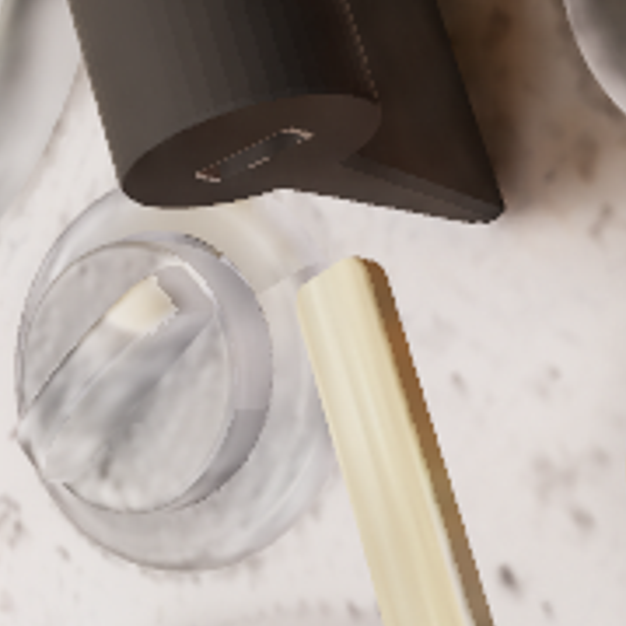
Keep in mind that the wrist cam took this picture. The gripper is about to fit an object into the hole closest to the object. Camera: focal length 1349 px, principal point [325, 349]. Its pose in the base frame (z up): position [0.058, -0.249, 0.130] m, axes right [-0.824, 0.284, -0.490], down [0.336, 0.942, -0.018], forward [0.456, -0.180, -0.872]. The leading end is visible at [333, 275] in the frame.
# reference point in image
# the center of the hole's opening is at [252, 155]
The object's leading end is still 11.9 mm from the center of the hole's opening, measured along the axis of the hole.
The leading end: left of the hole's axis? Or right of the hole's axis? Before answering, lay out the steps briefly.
Leading end at [333, 275], hole at [252, 155]
Gap along the axis ≈ 11.9 mm
Pushed straight in, it lands at [293, 143]
Its miss has a component of 42.4 px right
Scale that way ≈ 11.86 px/mm
Offset = 42.4 / 11.86 = 3.6 mm
=> right

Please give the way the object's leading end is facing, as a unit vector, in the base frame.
[0.08, -0.98, -0.19]

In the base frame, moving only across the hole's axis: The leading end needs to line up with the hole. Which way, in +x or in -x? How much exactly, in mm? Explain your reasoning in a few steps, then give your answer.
Move right ≈ -3.6 mm, along [-0.89, 0.00, -0.46]
Move away from the camera ≈ 0.0 mm, along [0.46, 0.00, -0.89]
x: -3.6 × -0.89 + 0.0 × 0.46 = 3.2 mm
=> +x, 3.2 mm

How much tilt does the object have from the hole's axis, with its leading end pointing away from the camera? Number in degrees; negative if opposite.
+12

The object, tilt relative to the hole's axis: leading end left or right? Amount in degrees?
right, 1°

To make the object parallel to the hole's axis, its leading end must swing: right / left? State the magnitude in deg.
left, 1°

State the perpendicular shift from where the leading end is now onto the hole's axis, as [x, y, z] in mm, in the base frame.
[3.2, 0.0, 1.6]
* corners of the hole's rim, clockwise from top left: [196, 174], [285, 129], [309, 137], [222, 180]
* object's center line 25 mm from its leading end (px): [418, 562]
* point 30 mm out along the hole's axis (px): [355, 497]
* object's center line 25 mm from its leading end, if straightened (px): [423, 568]
